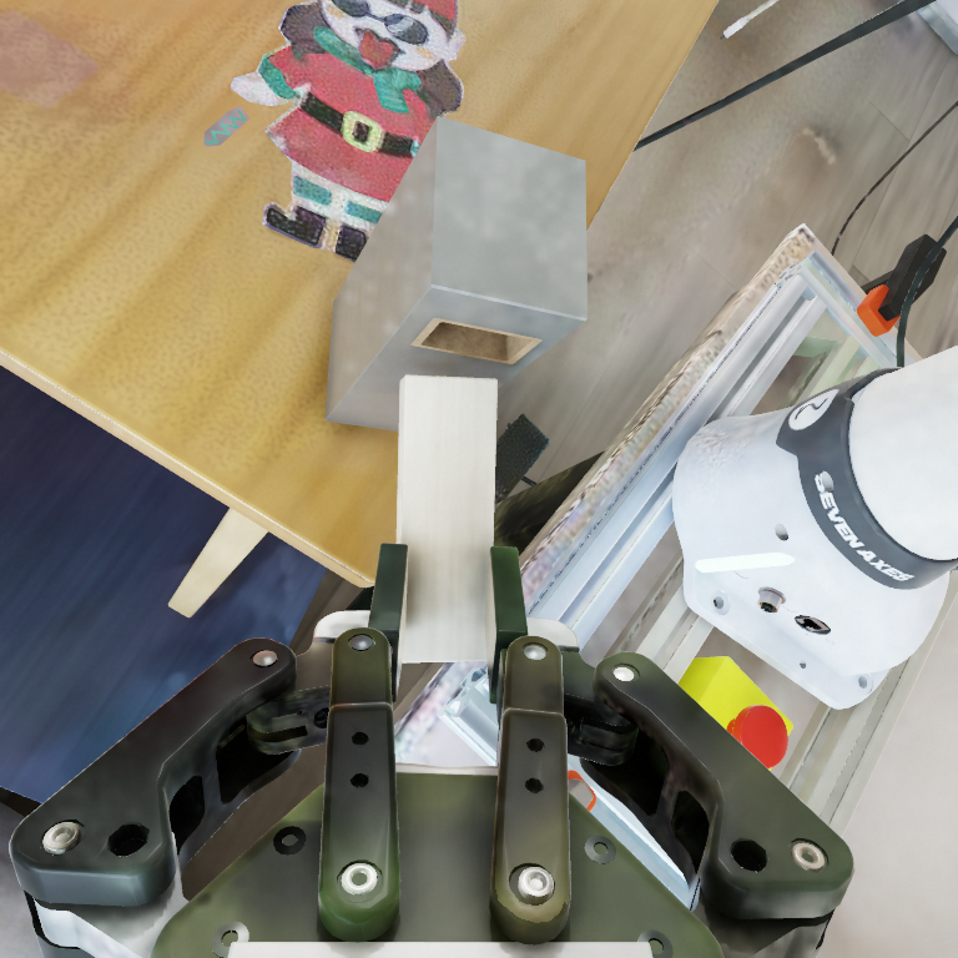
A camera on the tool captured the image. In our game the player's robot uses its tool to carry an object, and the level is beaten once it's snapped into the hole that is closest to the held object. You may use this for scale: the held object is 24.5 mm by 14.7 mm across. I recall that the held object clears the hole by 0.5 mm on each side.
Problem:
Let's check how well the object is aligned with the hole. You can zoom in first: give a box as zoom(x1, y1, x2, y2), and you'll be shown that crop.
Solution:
zoom(180, 310, 710, 840)
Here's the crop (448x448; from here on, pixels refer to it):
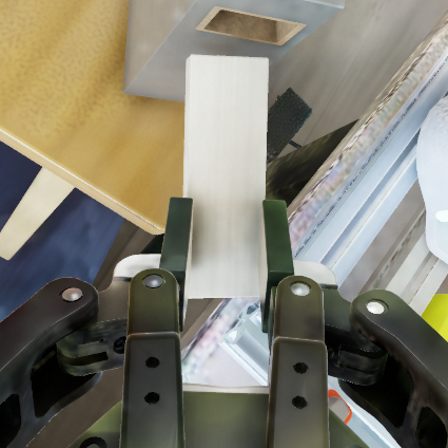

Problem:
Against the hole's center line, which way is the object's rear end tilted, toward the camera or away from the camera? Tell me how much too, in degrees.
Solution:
away, 16°

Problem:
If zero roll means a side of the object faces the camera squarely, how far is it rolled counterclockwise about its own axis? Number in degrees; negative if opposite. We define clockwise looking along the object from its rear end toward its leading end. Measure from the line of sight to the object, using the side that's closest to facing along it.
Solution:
-8

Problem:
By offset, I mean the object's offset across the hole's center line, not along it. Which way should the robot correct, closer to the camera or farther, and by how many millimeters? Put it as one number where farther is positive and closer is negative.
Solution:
-7.7 mm

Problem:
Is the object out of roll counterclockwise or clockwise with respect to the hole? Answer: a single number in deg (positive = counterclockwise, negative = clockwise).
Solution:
12

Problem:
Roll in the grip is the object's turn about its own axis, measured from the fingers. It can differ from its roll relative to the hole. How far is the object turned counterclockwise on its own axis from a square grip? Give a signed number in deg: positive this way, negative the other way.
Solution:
-7

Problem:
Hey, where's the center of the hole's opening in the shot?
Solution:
(250, 27)

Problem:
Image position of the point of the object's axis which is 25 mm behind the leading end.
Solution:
(224, 136)

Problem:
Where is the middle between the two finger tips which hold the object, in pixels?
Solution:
(226, 225)

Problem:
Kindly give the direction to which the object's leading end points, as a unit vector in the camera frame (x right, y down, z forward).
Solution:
[0.03, -1.00, -0.03]

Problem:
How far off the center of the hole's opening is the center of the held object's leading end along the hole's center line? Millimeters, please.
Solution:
7.4 mm

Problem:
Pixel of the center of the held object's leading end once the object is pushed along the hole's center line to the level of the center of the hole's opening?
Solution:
(227, 36)
